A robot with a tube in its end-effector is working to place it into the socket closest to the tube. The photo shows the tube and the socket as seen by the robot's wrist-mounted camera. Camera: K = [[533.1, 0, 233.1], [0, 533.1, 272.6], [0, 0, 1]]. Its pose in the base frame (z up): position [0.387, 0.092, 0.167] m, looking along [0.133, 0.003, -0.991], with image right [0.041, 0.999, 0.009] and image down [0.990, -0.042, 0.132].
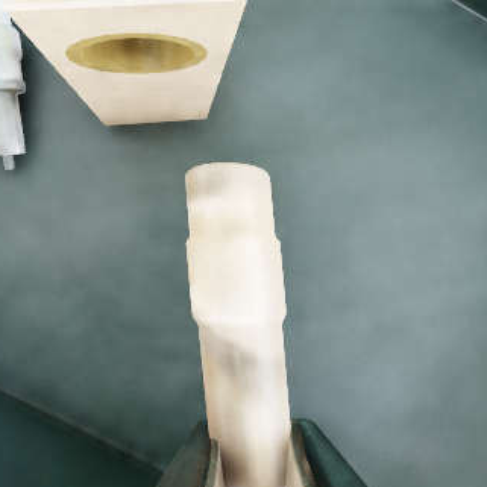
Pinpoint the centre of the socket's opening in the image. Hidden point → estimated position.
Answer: (139, 56)

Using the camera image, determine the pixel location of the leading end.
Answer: (226, 171)

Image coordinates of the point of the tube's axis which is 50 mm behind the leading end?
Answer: (249, 460)

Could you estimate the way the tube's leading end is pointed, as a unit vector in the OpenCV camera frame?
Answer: [-0.08, -1.00, 0.03]

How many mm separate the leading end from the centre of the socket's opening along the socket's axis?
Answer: 20.4 mm

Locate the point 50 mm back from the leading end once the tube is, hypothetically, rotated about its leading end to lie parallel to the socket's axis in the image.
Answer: (249, 443)

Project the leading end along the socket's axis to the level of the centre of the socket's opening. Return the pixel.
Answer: (216, 49)

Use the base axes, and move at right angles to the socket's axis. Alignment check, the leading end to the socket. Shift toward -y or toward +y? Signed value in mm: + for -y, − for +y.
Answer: +13.2

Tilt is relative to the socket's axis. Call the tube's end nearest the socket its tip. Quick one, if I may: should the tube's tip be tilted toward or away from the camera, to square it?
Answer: Toward

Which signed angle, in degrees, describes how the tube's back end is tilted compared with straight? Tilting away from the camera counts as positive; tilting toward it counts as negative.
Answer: -9.3°

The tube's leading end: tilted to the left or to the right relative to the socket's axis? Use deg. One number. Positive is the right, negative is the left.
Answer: +0.8

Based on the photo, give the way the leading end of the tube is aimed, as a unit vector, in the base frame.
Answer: [-0.99, -0.04, -0.16]

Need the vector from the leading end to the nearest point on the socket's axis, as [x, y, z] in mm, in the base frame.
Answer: [0.5, -13.2, -0.3]

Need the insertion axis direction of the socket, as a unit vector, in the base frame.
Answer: [-1.00, -0.04, 0.00]
